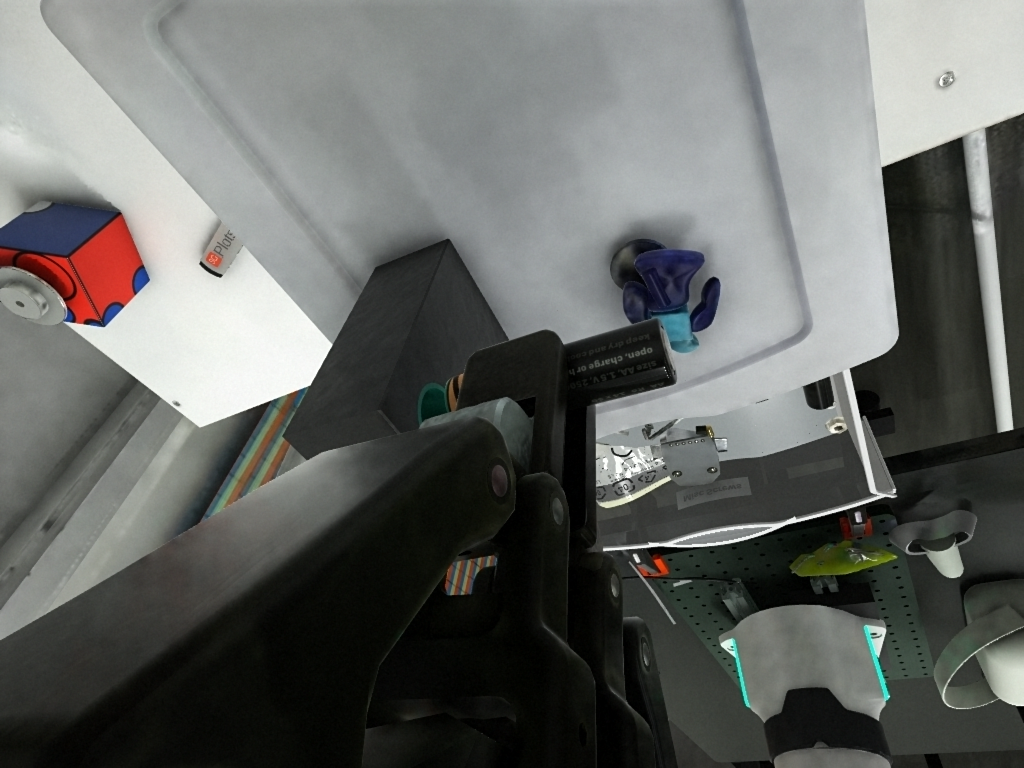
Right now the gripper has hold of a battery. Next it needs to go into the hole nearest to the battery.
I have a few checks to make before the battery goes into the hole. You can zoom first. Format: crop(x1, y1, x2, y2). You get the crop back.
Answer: crop(300, 140, 740, 580)
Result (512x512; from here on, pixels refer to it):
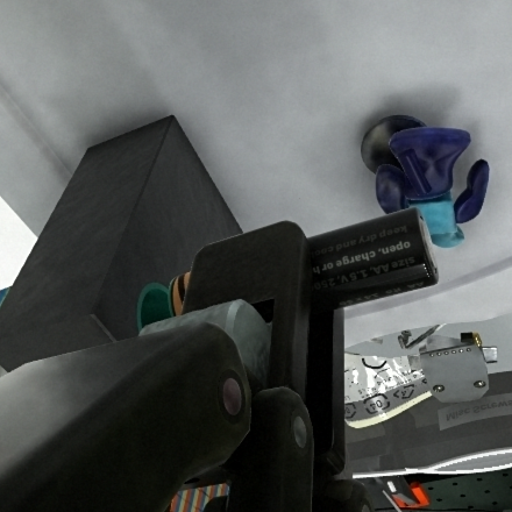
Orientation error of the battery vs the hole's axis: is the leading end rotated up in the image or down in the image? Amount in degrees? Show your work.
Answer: Leading end at (179, 311)
50 mm back along its center line: (425, 245)
If it were straight, that would be at (425, 247)
The difference has a component of 2.2 px up in the image
At about 5.74 px/mm, that's 2.2 / 5.74 = 0.4 mm
Its rear end leans asin(0.4 / 50) = 0° that way
=> 0°
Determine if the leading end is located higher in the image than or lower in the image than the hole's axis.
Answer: Higher
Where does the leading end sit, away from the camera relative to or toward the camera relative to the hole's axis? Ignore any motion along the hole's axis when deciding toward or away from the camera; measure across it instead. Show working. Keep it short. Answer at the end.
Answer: Leading end at (179, 311), hole at (163, 327)
Gap along the axis ≈ 9.2 mm
Pushed straight in, it lands at (141, 321)
Its miss has a component of 20.3 px toward the camera
Scale that way ≈ 2.44 px/mm
Offset = 20.3 / 2.44 = 8.3 mm
=> Toward
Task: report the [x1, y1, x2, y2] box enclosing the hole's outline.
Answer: [140, 288, 184, 367]
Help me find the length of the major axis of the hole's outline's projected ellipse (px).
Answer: 81 px
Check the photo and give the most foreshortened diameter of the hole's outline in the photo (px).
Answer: 41 px
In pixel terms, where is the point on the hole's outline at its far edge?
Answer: (182, 322)
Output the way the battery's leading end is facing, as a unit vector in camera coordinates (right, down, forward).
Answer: [-0.90, 0.25, 0.37]
